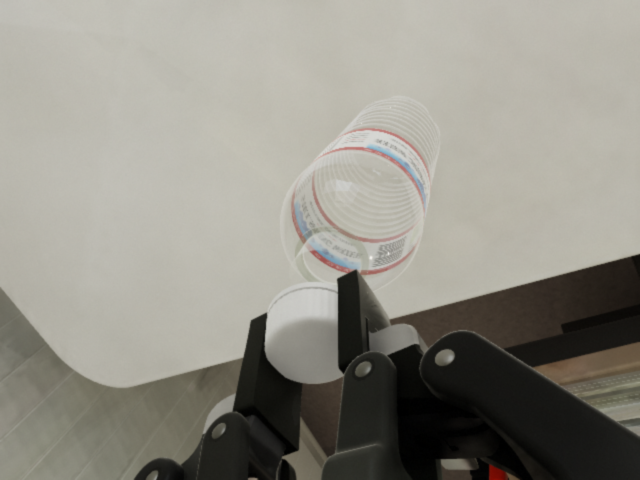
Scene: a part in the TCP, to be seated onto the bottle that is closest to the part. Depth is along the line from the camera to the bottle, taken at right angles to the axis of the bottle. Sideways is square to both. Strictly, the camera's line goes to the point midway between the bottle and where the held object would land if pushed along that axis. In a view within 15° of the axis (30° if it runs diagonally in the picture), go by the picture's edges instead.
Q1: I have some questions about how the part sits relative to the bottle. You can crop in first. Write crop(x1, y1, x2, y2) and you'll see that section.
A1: crop(250, 250, 470, 470)
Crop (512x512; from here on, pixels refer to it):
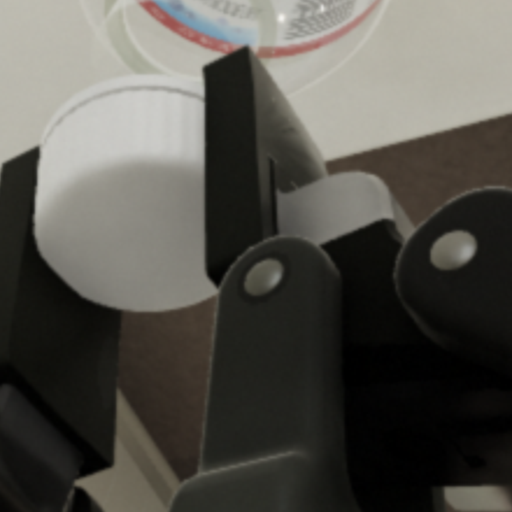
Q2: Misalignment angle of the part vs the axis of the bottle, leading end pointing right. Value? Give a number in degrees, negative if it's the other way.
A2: -18
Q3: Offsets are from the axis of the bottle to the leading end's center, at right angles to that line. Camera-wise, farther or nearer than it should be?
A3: Nearer
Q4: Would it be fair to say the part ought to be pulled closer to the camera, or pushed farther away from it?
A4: pushed
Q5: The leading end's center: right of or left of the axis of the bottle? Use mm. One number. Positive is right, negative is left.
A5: 3.5
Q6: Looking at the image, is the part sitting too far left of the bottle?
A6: No
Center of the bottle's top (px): [187, 26]
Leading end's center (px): [146, 157]
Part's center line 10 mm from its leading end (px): [146, 211]
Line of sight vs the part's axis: 43°
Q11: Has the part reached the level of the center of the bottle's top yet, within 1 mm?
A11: No
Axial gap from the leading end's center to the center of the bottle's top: 39.6 mm
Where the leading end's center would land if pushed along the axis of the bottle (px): [217, 14]
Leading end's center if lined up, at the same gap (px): [111, 169]
